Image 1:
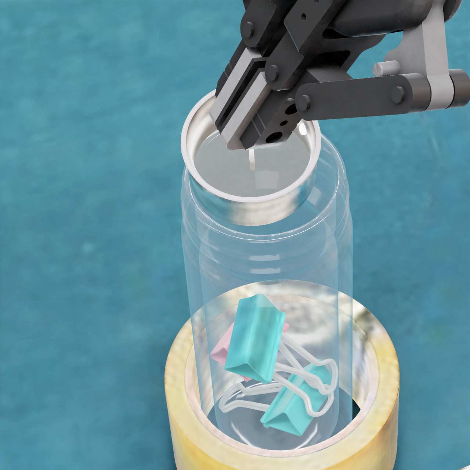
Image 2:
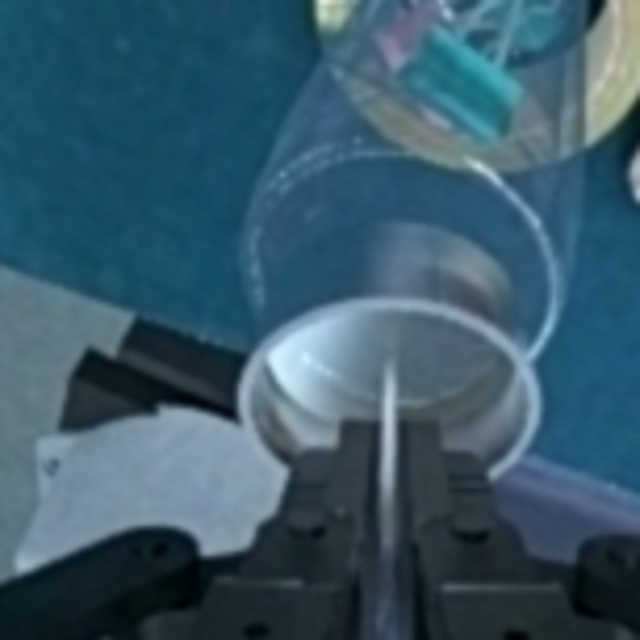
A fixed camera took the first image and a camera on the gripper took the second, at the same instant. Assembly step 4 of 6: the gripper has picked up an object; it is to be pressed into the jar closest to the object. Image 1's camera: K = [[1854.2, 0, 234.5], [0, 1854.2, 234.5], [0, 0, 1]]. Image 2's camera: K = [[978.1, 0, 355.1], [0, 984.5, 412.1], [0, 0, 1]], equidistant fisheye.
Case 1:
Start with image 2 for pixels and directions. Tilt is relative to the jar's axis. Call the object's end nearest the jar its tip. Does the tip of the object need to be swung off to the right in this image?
Yes.
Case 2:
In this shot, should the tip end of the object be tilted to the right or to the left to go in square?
It should be tilted to the right.
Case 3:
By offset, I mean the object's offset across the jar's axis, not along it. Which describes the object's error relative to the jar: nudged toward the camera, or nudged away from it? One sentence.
It's nudged away from the camera.
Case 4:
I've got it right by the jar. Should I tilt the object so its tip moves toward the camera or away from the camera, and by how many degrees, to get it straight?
Tip away from the camera, 2°
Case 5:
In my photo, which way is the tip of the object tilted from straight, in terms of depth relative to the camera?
Toward the camera
